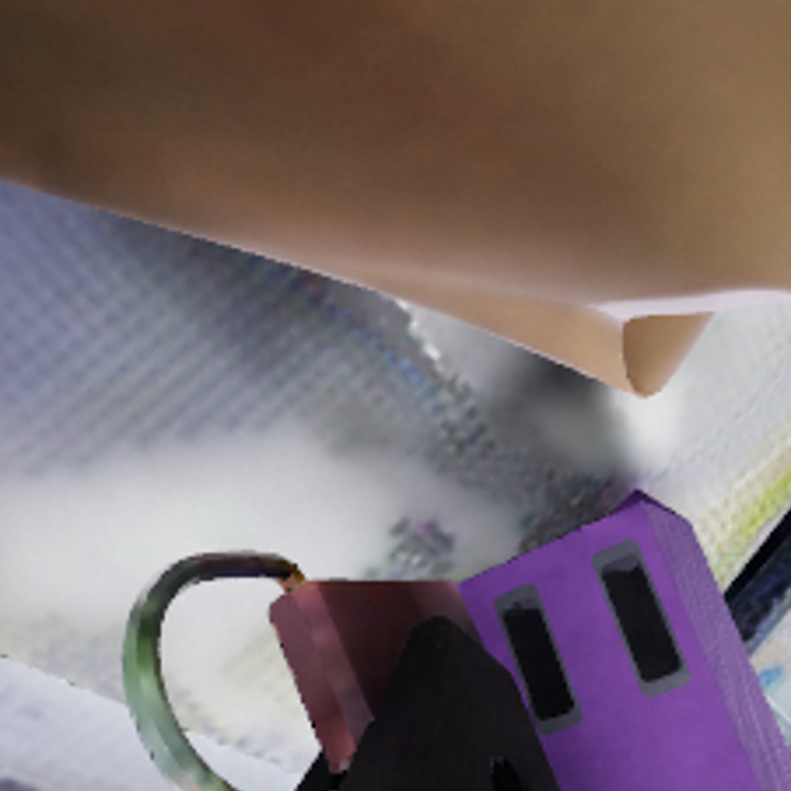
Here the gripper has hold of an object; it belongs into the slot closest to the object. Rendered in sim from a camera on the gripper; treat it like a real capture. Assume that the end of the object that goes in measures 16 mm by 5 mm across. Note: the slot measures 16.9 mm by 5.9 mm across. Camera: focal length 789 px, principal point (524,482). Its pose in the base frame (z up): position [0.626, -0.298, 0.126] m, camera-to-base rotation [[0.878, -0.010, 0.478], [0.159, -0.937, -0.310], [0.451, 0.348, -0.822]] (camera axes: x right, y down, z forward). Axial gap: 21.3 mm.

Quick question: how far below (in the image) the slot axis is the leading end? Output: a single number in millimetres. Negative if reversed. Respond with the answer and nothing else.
-3.0

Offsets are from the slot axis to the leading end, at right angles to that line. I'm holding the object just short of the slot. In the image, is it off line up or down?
up

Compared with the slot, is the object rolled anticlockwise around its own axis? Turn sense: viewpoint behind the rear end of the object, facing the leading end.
yes

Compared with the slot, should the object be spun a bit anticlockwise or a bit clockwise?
clockwise

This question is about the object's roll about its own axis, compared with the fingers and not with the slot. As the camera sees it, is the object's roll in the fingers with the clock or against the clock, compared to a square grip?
against the clock

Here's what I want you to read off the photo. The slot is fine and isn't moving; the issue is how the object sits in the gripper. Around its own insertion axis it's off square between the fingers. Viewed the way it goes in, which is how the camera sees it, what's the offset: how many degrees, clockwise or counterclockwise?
7 degrees counterclockwise

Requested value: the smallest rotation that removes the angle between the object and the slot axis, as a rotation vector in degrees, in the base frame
[-1, 0, -1]

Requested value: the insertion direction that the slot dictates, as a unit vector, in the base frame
[0.78, -0.34, -0.53]

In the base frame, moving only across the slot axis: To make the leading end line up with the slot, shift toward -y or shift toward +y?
-y

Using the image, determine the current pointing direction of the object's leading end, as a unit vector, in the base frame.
[0.78, -0.32, -0.54]

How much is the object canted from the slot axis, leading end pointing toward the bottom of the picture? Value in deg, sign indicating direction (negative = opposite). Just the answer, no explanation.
-1
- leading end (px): (467,646)
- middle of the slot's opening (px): (537,658)
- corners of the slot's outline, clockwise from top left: (499,609), (534,594), (576,709), (539,723)
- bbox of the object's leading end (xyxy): [423, 575, 514, 718]
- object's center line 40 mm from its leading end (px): (212,694)
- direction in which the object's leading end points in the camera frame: [0.39, 0.10, 0.92]
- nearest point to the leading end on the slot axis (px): (468,671)
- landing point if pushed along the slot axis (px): (535,636)
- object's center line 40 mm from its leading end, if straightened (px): (213,680)
